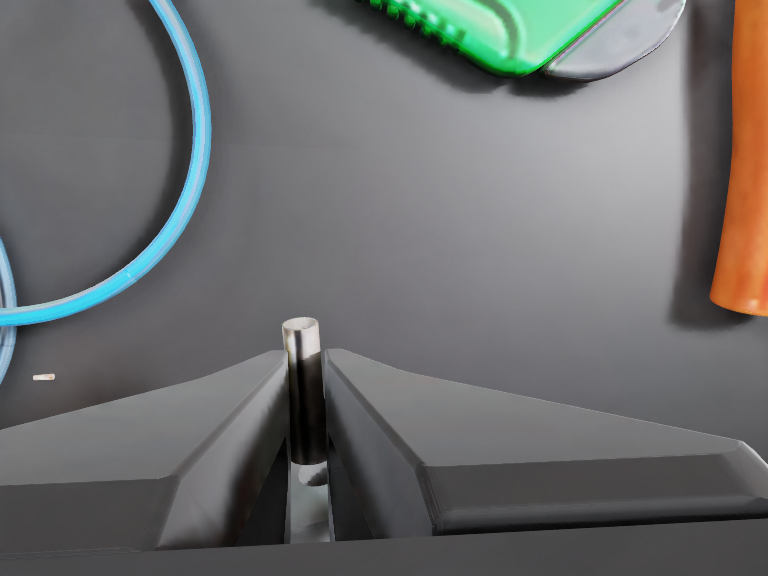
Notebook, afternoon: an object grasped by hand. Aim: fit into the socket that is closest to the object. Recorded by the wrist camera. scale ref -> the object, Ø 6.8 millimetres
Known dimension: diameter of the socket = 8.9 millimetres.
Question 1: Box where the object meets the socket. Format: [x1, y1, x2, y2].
[140, 186, 530, 576]
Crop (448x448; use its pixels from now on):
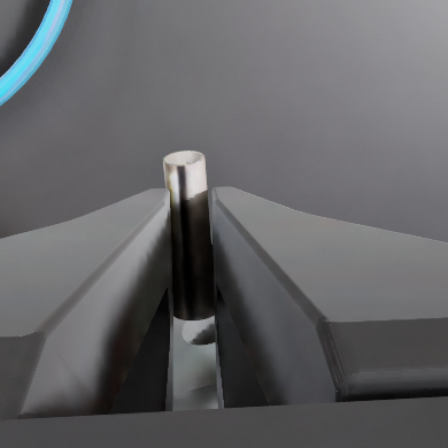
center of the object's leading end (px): (196, 306)
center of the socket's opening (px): (212, 323)
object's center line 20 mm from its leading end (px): (184, 163)
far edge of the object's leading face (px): (190, 294)
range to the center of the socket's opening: 12.7 cm
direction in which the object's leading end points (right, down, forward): [0.04, 0.95, 0.32]
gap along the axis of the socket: 7.7 mm
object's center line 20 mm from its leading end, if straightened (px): (141, 177)
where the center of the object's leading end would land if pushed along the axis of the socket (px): (215, 351)
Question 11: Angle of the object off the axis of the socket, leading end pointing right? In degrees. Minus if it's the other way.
-16
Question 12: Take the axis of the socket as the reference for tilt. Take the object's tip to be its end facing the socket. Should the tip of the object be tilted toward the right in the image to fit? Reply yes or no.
yes
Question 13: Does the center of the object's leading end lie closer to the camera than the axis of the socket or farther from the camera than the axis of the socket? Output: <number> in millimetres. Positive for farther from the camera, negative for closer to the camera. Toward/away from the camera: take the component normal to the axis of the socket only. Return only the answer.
-6.3
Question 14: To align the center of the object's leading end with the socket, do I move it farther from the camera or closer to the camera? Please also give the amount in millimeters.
farther, 6.3 mm
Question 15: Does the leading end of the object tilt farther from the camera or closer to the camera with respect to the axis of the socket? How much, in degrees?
closer, 2°
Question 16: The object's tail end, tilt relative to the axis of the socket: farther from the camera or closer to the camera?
farther
